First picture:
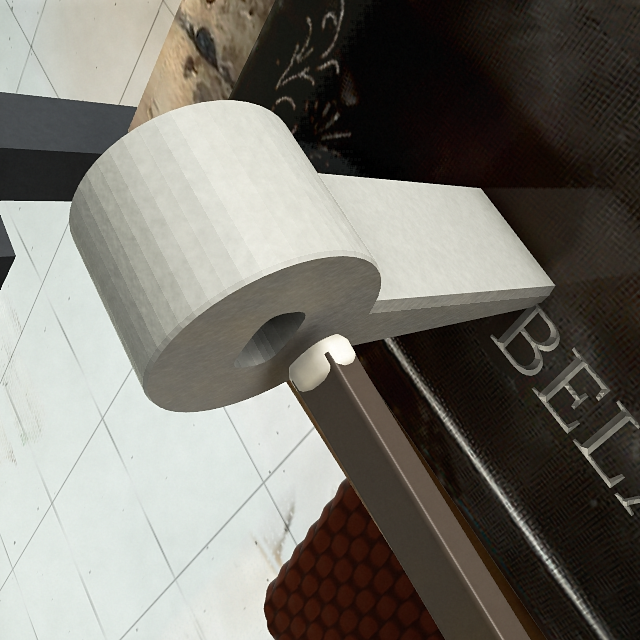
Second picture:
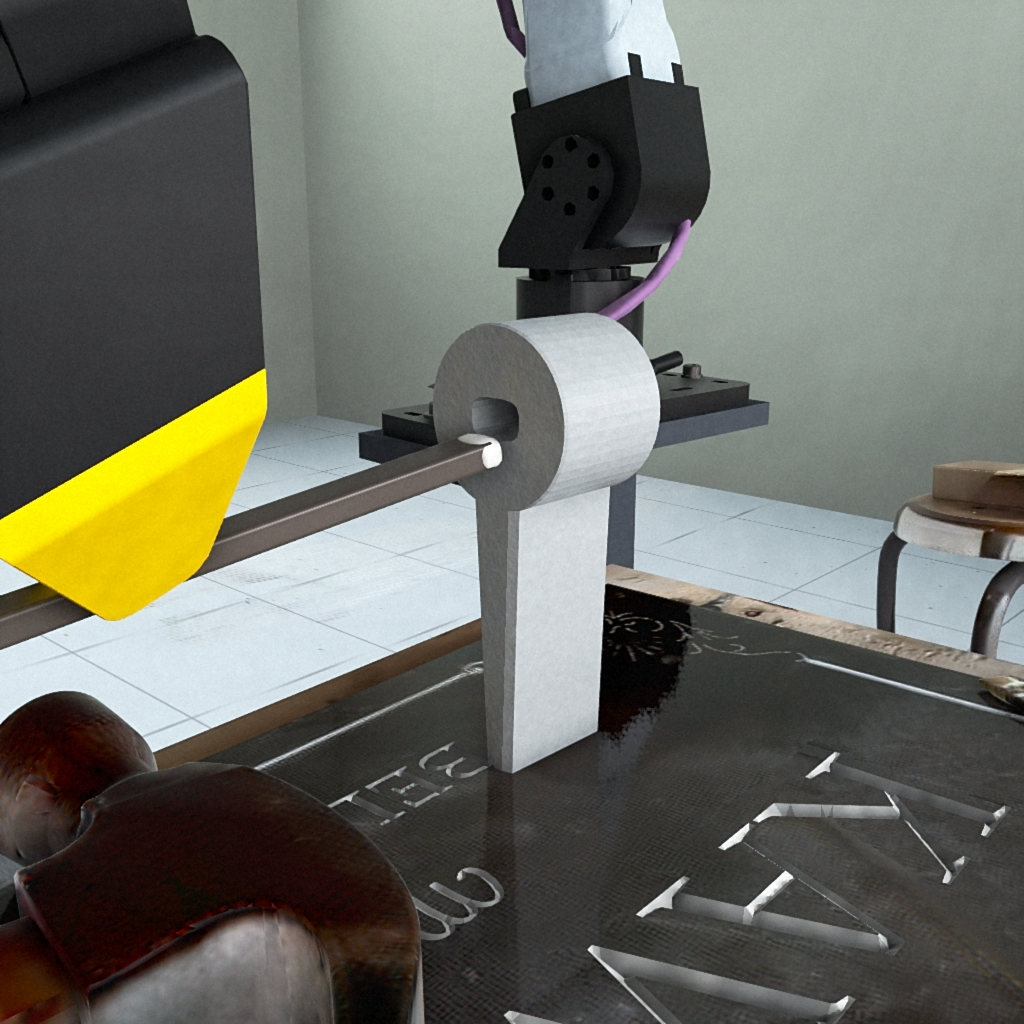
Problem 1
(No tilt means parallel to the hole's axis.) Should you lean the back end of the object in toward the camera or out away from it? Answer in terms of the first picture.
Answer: toward
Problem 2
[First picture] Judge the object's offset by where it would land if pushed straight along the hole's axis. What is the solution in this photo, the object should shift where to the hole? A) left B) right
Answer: A
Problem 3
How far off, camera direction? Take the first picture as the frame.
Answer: 2.1 mm too far from the camera.
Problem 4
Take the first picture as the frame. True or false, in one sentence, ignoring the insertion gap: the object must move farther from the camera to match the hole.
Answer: False, it must not move farther from the camera.
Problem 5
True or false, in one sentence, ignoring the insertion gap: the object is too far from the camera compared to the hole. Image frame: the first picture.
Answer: True, it is too far from the camera.
